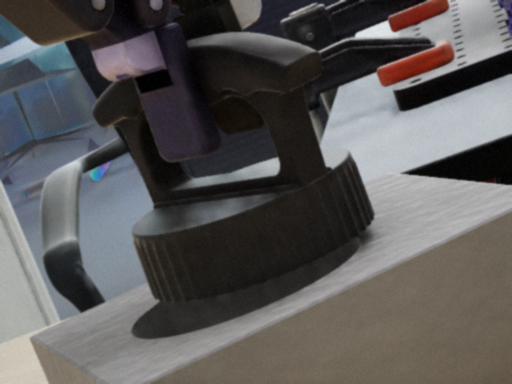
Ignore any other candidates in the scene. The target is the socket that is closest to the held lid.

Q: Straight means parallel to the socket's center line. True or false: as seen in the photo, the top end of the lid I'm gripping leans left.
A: False
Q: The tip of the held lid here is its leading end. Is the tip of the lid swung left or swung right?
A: It's swung left.
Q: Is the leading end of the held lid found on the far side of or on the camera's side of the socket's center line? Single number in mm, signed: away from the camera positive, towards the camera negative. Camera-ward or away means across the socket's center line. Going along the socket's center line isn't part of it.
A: 6.8
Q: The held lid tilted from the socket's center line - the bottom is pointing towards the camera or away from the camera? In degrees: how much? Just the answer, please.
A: Away, 1 degree
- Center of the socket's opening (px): [244, 285]
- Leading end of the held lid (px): [263, 254]
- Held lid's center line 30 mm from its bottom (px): [228, 159]
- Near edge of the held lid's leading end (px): [274, 279]
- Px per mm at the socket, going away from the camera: 0.7
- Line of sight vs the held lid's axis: 78 degrees
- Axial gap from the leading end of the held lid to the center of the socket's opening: 5.0 mm
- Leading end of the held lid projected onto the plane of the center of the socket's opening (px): [269, 270]
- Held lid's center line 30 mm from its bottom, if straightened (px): [225, 160]
